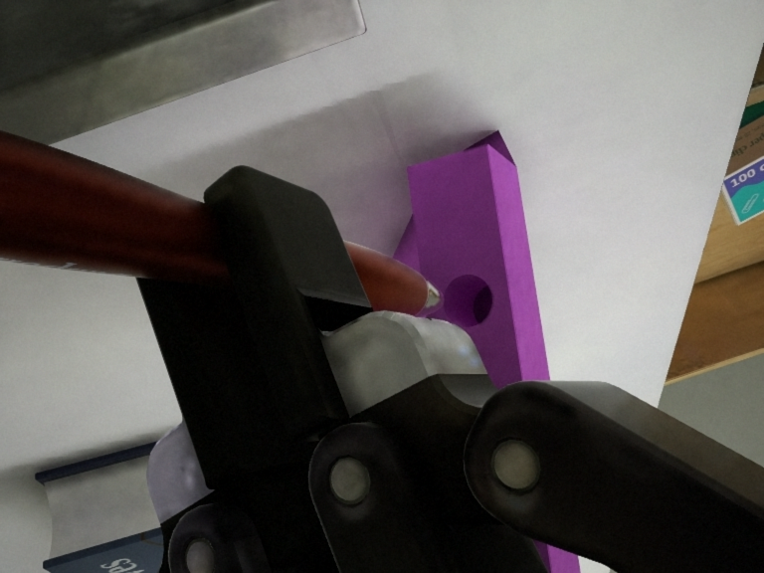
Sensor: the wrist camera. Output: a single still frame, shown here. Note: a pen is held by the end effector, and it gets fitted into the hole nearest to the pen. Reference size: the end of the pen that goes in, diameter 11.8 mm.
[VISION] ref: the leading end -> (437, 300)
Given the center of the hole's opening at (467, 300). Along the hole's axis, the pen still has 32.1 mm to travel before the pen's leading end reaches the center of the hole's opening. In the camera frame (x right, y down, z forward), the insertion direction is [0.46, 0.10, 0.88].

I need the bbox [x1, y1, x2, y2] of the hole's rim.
[443, 274, 492, 327]

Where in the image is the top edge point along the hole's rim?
(473, 274)

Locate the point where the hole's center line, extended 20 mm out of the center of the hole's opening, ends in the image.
(437, 293)

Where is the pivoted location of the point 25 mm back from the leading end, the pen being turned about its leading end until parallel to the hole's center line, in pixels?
(386, 289)

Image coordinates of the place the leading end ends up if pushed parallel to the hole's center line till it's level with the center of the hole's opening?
(485, 311)

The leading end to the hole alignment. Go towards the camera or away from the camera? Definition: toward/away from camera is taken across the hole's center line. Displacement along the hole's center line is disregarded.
away

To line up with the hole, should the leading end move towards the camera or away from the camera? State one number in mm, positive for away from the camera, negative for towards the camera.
+6

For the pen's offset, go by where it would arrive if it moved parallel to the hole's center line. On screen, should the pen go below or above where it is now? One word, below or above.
above

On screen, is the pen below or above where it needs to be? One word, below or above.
below

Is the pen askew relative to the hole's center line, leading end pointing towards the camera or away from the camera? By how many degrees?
1° towards

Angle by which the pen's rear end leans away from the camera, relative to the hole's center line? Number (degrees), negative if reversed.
+1
